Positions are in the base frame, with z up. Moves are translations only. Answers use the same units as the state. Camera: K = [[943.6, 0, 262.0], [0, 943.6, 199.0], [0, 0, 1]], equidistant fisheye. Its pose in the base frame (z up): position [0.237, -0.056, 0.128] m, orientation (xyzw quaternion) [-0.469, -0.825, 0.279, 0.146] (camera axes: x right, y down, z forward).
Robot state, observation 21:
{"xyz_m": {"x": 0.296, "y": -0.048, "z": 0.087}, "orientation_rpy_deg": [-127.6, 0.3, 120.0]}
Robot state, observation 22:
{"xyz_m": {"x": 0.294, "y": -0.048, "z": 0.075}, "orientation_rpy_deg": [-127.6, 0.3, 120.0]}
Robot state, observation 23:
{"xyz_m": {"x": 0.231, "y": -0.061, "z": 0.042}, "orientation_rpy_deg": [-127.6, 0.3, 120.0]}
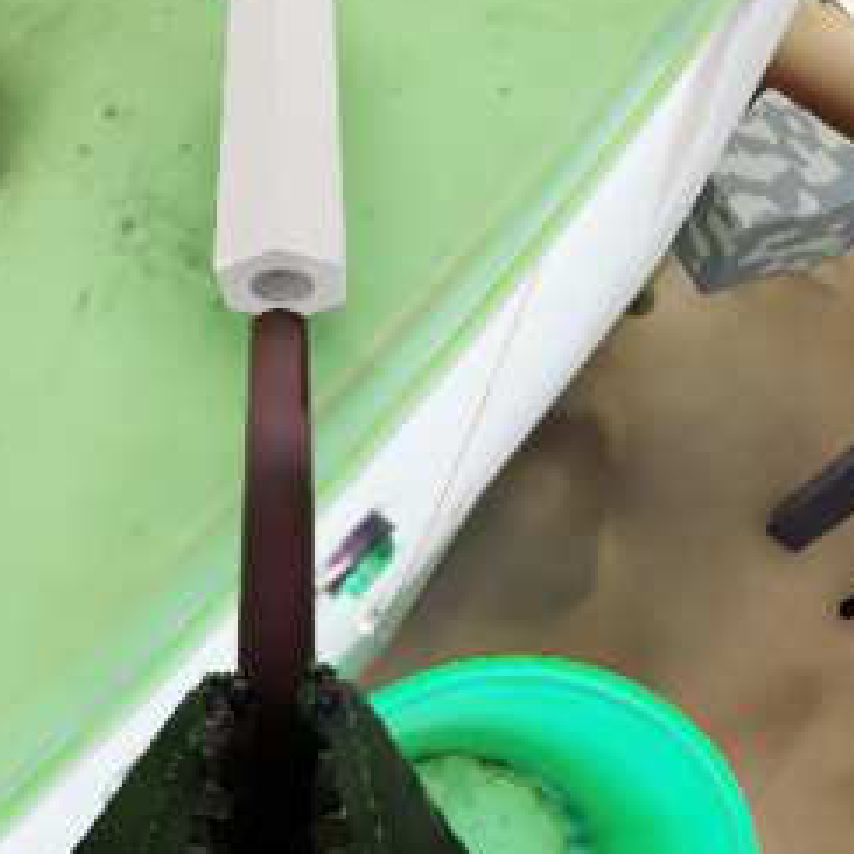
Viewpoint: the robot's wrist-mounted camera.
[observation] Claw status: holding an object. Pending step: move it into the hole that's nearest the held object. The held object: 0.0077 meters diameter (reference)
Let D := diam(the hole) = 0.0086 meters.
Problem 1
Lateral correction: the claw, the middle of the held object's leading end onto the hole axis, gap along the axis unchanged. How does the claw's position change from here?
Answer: {"x": 0.000, "y": 0.000, "z": -0.002}

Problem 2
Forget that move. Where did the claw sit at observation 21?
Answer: {"x": 0.296, "y": -0.048, "z": 0.087}

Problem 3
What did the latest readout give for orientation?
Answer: [-127.6, 0.3, 120.0]

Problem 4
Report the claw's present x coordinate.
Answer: 0.231
